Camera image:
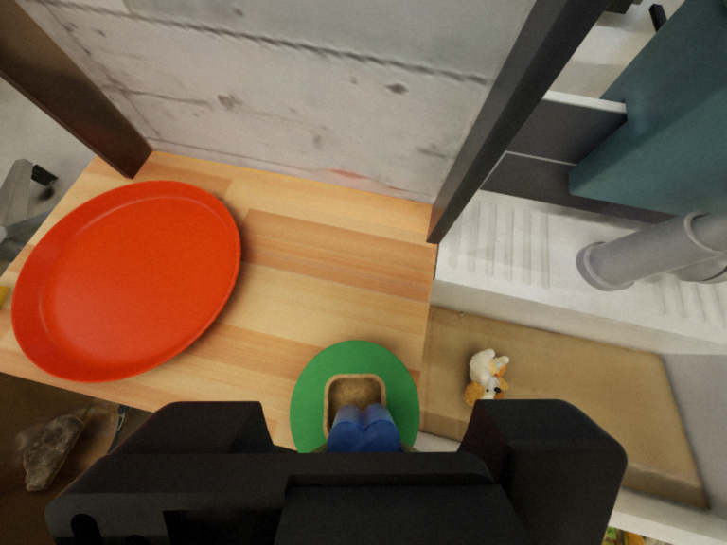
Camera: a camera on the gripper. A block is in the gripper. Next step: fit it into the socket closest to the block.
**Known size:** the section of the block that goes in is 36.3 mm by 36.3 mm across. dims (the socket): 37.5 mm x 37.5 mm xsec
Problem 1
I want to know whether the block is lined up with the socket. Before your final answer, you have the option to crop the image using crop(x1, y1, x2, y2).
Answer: crop(260, 315, 490, 545)
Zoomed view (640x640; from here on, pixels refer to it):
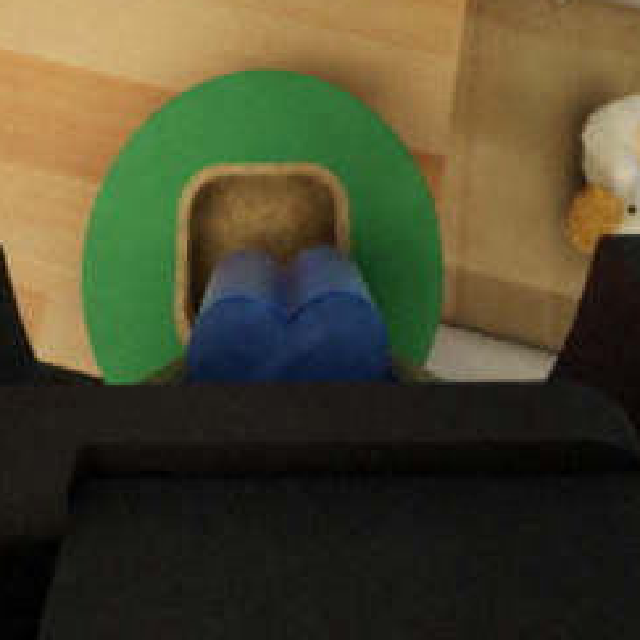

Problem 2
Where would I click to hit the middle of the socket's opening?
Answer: (263, 258)

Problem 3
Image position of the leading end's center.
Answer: (286, 335)

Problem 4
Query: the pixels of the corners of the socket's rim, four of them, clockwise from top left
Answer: (189, 175), (337, 172), (343, 347), (183, 350)

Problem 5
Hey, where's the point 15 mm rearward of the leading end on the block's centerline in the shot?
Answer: (287, 360)

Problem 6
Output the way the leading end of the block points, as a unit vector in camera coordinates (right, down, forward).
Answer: [-0.01, 0.33, 0.94]

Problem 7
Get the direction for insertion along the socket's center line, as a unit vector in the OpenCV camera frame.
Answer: [-0.02, 0.32, 0.95]

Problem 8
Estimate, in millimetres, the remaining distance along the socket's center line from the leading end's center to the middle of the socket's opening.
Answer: Can't tell exactly from nearly end-on: probably 0 to 17 mm. A side view would settle it.

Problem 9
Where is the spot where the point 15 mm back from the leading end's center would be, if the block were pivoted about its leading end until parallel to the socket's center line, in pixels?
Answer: (288, 361)

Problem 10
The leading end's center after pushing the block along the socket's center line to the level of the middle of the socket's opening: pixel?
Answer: (286, 329)

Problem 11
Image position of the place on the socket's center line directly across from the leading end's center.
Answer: (263, 261)

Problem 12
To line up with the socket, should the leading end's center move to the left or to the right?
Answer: left

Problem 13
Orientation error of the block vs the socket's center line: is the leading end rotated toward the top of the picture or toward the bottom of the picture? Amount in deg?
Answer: 0°

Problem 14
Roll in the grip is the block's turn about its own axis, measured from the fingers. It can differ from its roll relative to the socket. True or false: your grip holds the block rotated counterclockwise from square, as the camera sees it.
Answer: True

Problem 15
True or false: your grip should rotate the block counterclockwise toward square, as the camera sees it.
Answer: False

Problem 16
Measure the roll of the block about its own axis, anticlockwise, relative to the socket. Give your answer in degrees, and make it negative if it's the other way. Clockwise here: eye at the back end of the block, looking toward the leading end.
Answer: 1

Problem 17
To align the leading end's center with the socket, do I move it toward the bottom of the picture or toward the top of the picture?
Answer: up

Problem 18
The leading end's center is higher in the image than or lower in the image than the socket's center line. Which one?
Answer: lower
